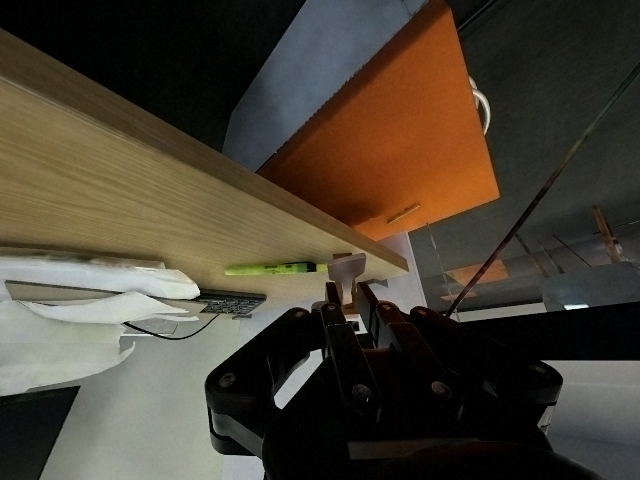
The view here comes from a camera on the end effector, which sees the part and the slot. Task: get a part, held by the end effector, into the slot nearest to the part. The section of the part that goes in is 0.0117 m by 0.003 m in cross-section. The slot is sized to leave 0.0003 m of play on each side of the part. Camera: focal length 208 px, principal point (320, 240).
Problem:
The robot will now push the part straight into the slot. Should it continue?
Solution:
No. Twist the part 9° clockwise, as seen from its rear end. Shift the part 1.9 mm right and 4.0 mm down in the image. Then slide it straight in.
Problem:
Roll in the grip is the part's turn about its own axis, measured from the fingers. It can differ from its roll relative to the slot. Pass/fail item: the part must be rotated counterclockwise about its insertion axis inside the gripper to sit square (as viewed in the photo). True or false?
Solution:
False
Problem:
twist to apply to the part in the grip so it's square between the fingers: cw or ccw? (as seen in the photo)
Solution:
cw
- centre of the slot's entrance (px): (349, 307)
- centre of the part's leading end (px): (347, 302)
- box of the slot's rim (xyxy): [343, 305, 354, 309]
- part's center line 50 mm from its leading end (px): (346, 294)
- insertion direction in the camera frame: [0.13, 0.45, 0.88]
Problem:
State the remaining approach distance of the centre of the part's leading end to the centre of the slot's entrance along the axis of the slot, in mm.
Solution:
Hard to tell from nearly end-on: about 0 to 15 mm. A look from the side would help.
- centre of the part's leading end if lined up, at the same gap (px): (349, 306)
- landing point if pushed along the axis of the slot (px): (347, 303)
